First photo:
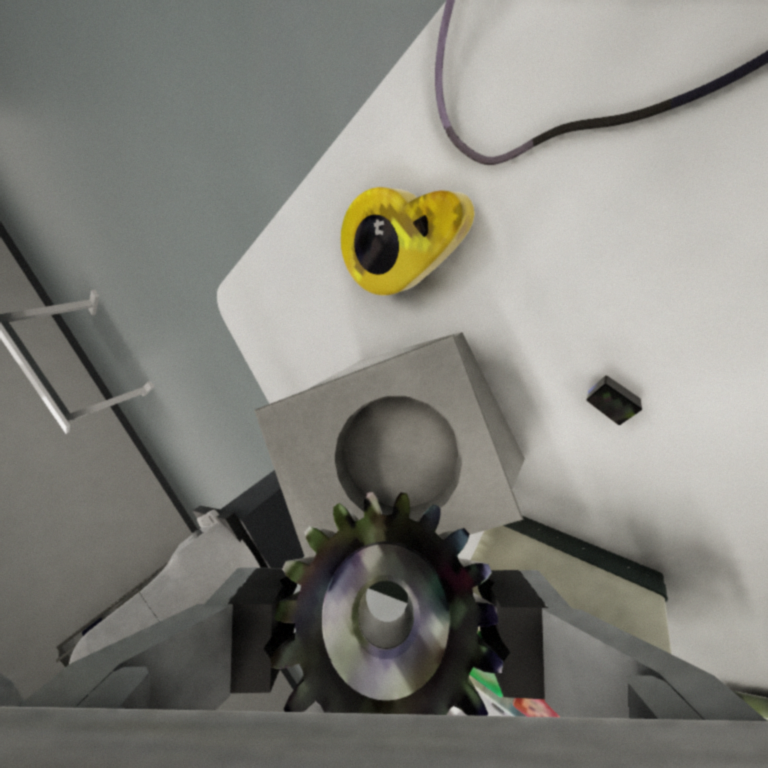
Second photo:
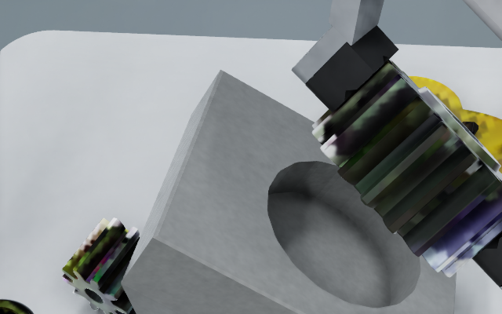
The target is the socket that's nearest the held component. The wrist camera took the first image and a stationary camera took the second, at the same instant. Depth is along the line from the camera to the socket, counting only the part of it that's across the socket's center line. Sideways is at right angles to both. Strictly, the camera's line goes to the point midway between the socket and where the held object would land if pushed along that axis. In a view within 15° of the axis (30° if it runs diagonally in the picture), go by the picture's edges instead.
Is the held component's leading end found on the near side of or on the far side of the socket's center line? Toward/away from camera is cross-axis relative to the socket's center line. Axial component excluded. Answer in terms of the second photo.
Near side
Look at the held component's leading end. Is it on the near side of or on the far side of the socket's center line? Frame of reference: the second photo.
Near side
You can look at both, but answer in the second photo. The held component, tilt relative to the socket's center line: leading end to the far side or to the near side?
Near side
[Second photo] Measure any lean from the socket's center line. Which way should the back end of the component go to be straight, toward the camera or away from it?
Toward the camera, by 28°.
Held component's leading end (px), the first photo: (387, 595)
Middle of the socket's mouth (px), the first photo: (396, 459)
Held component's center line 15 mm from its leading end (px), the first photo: (386, 604)
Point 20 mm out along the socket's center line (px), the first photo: (391, 474)
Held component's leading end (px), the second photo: (381, 199)
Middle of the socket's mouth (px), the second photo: (345, 230)
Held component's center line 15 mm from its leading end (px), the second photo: (426, 158)
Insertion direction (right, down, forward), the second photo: [-0.46, 0.62, 0.63]
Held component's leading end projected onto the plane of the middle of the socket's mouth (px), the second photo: (304, 284)
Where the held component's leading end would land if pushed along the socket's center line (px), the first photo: (398, 530)
